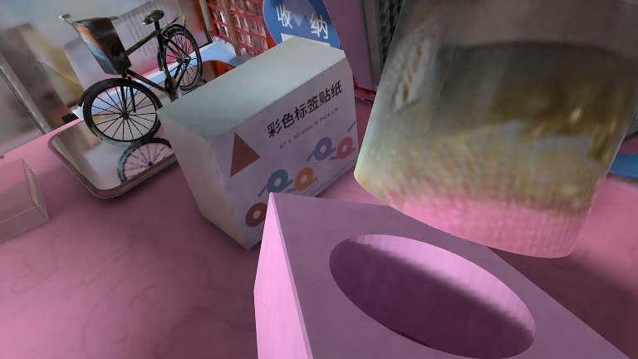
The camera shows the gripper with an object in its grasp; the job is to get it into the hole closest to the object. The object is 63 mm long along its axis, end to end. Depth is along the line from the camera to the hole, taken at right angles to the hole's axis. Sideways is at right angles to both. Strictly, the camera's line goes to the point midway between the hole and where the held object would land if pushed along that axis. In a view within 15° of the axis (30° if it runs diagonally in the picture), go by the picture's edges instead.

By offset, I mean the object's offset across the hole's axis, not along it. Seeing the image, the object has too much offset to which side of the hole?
The right
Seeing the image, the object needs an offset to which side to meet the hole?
The left
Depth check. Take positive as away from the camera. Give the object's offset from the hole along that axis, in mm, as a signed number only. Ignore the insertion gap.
-3
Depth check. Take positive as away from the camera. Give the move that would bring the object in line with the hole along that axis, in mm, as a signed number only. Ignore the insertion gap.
+3
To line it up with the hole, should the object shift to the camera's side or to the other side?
the other side
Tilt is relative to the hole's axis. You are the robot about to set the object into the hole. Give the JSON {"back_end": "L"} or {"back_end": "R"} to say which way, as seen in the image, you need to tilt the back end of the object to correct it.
{"back_end": "L"}
